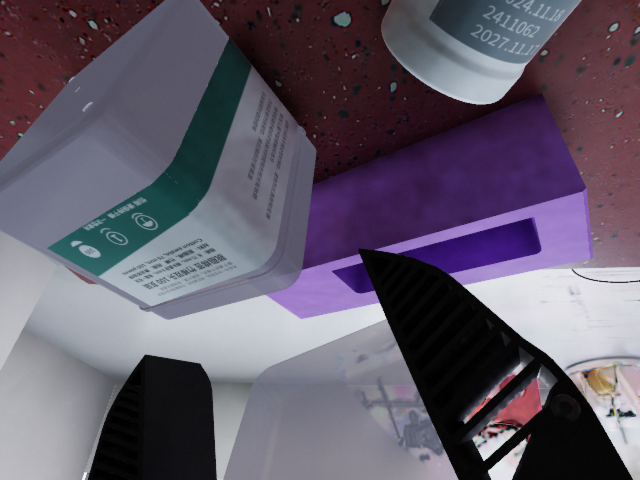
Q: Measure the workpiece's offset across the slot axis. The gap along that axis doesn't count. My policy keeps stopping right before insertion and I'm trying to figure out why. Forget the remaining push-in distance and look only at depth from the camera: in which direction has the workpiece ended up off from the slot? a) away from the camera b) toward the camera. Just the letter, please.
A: a
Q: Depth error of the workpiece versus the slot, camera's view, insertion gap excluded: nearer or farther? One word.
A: farther
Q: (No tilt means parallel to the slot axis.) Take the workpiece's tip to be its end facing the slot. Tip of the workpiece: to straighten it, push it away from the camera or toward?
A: Toward
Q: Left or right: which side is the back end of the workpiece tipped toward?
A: Right
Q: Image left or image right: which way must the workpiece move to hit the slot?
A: Image right
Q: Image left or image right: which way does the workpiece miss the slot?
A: Image left
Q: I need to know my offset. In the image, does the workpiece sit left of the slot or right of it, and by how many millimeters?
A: Left of it, 34.1 mm
